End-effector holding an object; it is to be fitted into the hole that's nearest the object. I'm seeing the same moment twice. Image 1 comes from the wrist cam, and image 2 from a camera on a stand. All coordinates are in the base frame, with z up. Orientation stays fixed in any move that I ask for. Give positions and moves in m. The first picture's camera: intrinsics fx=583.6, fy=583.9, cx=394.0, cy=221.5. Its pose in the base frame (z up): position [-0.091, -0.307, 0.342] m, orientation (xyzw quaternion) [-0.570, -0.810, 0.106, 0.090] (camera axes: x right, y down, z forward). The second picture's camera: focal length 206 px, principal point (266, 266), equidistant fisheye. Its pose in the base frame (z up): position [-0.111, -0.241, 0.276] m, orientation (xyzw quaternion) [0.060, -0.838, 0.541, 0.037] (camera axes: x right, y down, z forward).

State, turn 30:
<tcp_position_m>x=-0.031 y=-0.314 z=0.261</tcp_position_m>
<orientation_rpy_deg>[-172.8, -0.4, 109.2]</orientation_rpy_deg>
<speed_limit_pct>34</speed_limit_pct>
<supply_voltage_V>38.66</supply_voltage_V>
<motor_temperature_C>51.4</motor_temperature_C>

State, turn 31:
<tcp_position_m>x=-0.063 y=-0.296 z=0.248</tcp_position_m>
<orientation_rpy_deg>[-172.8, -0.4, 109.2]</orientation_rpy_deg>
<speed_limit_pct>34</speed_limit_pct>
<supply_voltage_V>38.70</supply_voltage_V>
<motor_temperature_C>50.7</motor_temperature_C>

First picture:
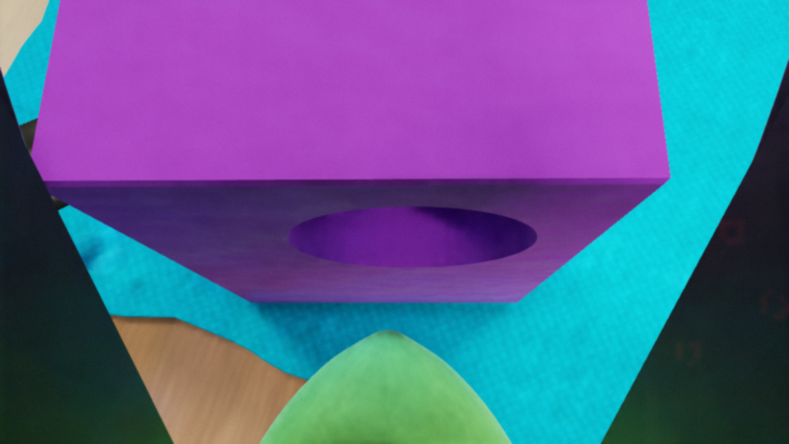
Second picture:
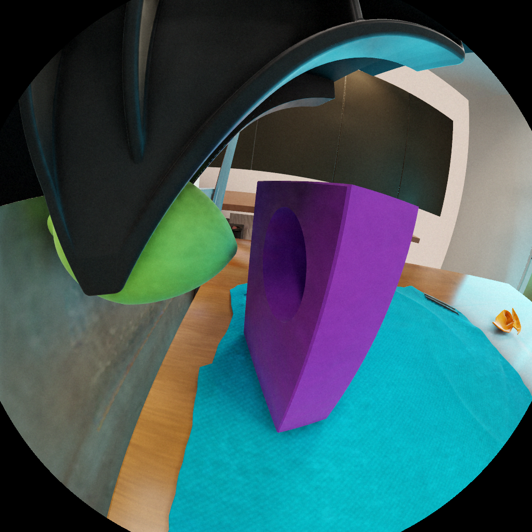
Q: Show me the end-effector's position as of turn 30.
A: x=-0.031 y=-0.314 z=0.261
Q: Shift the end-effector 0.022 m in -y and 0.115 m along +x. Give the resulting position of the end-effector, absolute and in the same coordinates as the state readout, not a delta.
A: x=0.052 y=-0.318 z=0.248
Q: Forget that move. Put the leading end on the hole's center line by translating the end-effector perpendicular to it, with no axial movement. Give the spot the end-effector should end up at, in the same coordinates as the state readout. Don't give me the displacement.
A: x=-0.064 y=-0.292 z=0.244
